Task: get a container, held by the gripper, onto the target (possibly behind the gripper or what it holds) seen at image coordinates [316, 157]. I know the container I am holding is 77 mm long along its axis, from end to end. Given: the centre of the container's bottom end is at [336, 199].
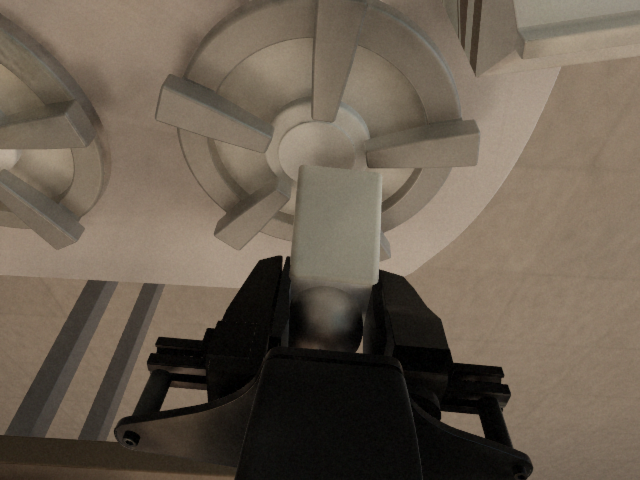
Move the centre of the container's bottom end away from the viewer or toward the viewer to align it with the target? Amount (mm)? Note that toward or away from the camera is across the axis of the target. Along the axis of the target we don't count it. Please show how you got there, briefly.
Leading end at [336, 199], target at [316, 157]
Gap along the axis ≈ 21.1 mm
Pushed straight on, it lands at [337, 170]
Its miss has a component of 12.4 px away from the viewer
Scale that way ≈ 1.76 px/mm
Offset = 12.4 / 1.76 = 7.0 mm
=> Toward, 7.0 mm

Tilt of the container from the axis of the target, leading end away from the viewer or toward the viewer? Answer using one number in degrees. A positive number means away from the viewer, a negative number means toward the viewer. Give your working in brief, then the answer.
If it were straight, the container would be seen about 41° from end-on
It's seen about 41° from end-on
Its back end leans 41 - 41 = 0°
=> 0

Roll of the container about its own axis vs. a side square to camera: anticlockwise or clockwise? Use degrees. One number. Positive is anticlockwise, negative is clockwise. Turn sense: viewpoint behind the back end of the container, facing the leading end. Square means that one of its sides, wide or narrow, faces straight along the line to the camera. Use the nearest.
-4

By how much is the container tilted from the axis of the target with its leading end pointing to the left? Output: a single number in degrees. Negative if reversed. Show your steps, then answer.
Leading end at [336, 199]
50 mm back along its center line: [330, 291]
If it were straight, that would be at [333, 291]
The difference has a component of 3.0 px to the left
At about 2.8 px/mm, that's 3.0 / 2.8 = 1.1 mm
Its back end leans asin(1.1 / 50) = 1° that way, so its leading end points to the right
=> -1

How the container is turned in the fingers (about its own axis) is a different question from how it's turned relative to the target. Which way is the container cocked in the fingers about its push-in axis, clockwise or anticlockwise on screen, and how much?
clockwise, 2°

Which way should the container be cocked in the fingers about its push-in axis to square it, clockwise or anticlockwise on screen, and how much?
anticlockwise, 2°

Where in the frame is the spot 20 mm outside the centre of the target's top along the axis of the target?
[314, 184]

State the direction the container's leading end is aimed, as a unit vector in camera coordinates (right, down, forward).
[0.07, -0.72, 0.69]

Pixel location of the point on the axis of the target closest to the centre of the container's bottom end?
[314, 185]
